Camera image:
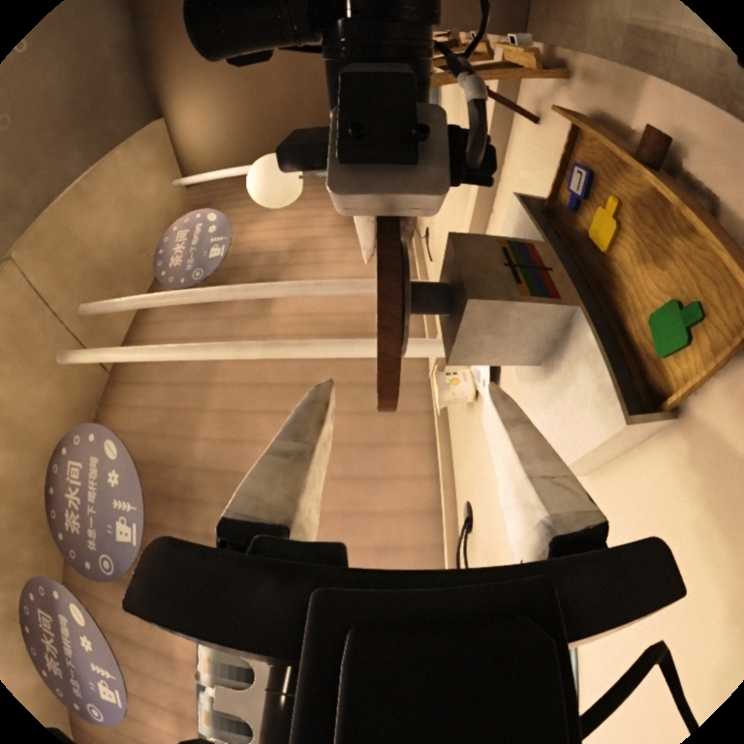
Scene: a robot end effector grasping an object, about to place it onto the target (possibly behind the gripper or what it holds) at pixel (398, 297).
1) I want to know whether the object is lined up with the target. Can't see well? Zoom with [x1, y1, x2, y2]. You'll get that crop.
[250, 180, 560, 490]
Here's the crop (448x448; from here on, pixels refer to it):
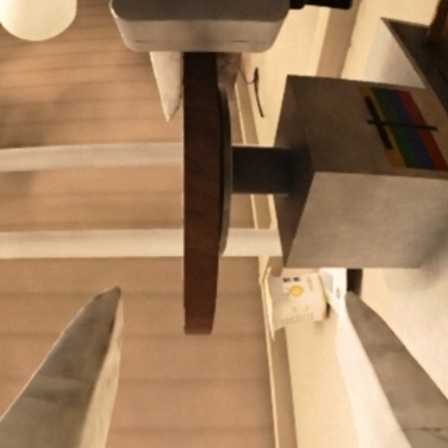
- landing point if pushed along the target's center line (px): [216, 177]
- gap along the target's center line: 4 mm
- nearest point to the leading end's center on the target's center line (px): [207, 169]
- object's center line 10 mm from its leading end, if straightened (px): [185, 177]
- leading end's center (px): [208, 177]
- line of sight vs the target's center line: 85 degrees
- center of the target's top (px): [215, 169]
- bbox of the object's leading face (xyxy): [201, 20, 220, 334]
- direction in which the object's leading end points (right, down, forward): [1.00, 0.00, -0.01]

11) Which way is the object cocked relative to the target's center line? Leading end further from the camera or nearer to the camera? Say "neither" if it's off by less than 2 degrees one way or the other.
neither
